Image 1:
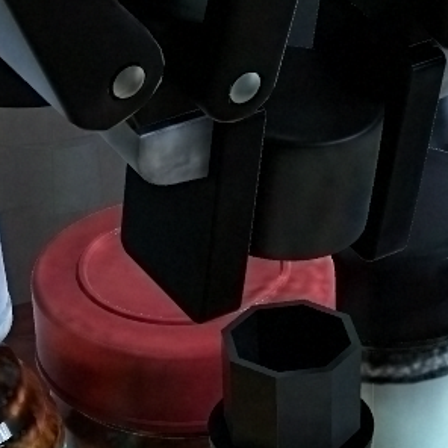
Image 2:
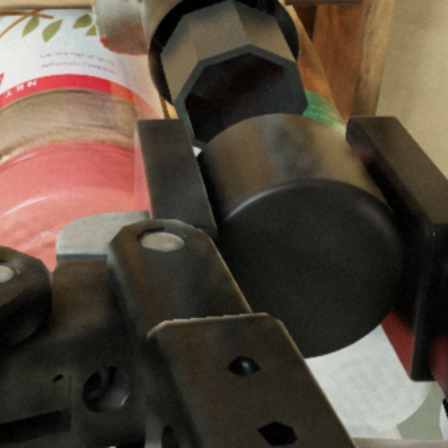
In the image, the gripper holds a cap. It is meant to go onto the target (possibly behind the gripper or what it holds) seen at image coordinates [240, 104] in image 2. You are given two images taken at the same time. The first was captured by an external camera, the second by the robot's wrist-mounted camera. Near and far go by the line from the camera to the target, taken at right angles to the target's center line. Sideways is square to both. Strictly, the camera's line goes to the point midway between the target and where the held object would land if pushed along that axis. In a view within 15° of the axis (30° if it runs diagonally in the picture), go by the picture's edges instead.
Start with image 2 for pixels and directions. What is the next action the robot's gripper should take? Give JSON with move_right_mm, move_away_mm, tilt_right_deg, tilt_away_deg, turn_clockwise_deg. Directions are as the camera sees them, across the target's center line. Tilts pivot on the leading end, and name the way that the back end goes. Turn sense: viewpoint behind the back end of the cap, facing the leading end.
{"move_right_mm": 0.2, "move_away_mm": -1.9, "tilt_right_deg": -1, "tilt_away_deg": 7, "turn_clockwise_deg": 0}
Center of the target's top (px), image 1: (291, 337)
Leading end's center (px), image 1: (279, 208)
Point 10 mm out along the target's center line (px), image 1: (290, 282)
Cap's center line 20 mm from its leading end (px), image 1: (290, 93)
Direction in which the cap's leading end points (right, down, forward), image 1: [-0.16, 0.78, 0.60]
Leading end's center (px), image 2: (272, 196)
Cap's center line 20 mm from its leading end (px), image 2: (303, 274)
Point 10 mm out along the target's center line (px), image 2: (253, 139)
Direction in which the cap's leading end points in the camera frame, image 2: [-0.01, -0.40, 0.92]
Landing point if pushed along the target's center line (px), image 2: (242, 114)
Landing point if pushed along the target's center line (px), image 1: (281, 332)

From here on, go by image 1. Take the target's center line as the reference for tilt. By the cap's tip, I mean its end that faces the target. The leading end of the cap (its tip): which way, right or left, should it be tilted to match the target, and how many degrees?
Right, 5.4°

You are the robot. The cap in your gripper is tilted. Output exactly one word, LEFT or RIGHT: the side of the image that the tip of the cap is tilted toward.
LEFT
